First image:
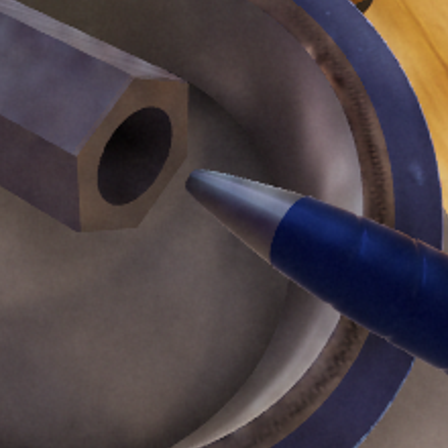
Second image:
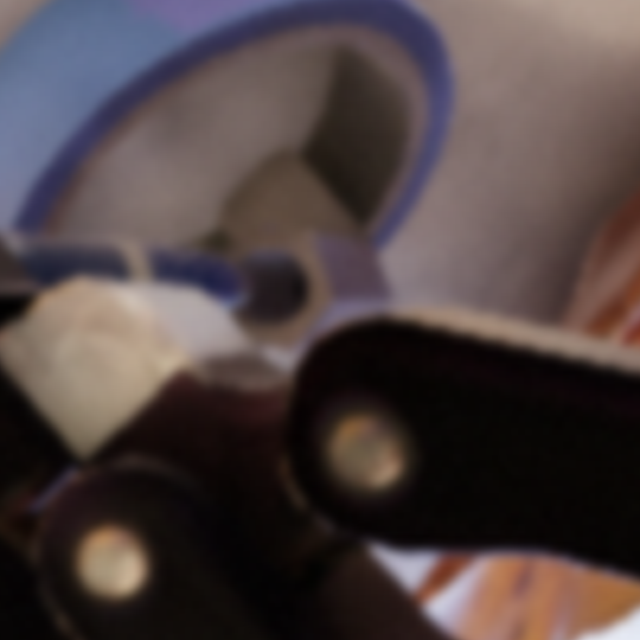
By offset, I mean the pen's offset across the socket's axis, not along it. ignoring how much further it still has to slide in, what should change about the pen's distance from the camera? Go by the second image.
make it closer
